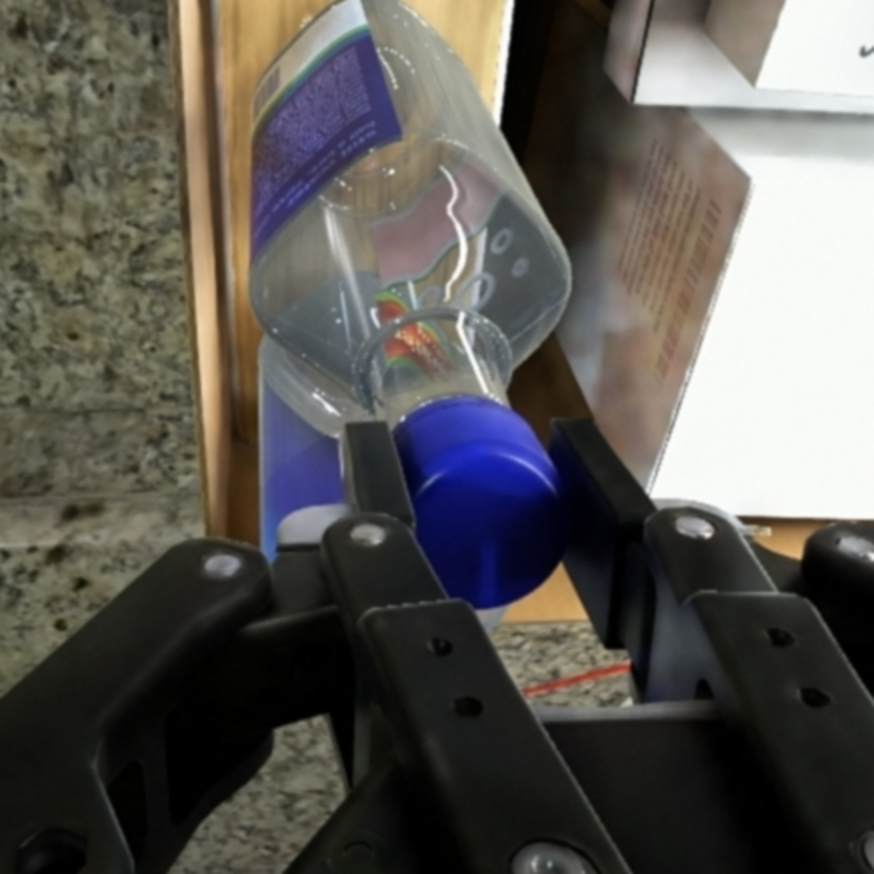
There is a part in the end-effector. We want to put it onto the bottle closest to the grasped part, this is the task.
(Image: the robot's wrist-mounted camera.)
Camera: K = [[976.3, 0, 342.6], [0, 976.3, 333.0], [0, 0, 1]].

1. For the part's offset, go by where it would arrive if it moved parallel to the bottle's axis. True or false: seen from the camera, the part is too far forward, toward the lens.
False
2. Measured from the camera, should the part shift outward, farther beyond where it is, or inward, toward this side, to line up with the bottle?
Inward
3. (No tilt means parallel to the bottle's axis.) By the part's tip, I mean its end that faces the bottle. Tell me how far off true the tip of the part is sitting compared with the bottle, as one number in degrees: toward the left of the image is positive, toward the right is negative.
4°
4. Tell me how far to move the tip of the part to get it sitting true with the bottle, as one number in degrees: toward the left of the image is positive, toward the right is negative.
-4°
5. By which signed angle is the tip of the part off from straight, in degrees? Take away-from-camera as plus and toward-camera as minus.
+17°
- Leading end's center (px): (459, 475)
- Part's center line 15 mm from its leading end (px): (475, 514)
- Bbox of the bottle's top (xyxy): [381, 388, 518, 492]
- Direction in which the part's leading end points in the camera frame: [-0.06, -0.29, 0.96]
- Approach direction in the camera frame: [-0.08, -0.56, 0.82]
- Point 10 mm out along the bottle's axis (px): (459, 479)
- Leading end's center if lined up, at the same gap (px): (456, 469)
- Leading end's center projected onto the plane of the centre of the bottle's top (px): (452, 448)
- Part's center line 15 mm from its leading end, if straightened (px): (474, 537)
